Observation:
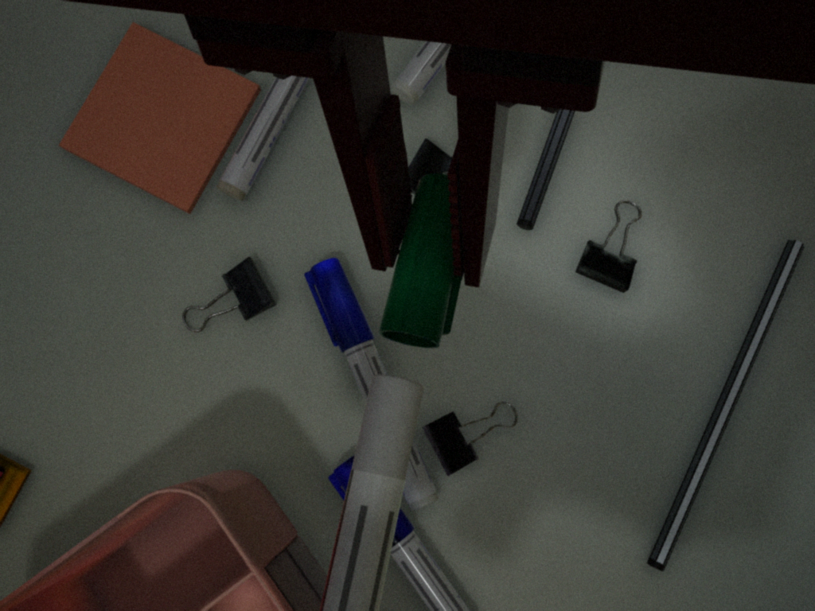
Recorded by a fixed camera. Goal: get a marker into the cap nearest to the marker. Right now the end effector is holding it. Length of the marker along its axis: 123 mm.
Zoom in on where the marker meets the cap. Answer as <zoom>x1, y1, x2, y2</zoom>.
<zoom>240, 220, 590, 570</zoom>
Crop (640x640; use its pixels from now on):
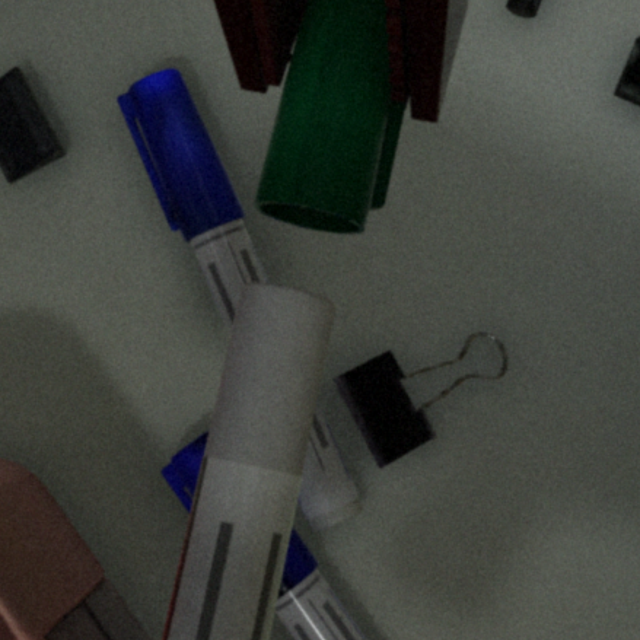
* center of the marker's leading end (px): (289,292)
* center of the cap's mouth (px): (309,218)
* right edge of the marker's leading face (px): (337,303)
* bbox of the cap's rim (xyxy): [259, 203, 359, 232]
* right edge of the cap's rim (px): (359,229)
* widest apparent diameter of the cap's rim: 102 px
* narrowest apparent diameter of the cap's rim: 20 px
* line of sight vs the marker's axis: 82 degrees
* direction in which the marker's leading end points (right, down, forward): [0.21, -0.95, 0.24]
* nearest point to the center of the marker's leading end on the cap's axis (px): (292,295)
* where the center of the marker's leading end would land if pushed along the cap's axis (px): (307,215)
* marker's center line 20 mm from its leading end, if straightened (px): (257,437)
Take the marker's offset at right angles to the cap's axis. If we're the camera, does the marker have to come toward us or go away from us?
away from us
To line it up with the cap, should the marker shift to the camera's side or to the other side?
the other side
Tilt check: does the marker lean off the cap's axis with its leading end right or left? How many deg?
1 degree left
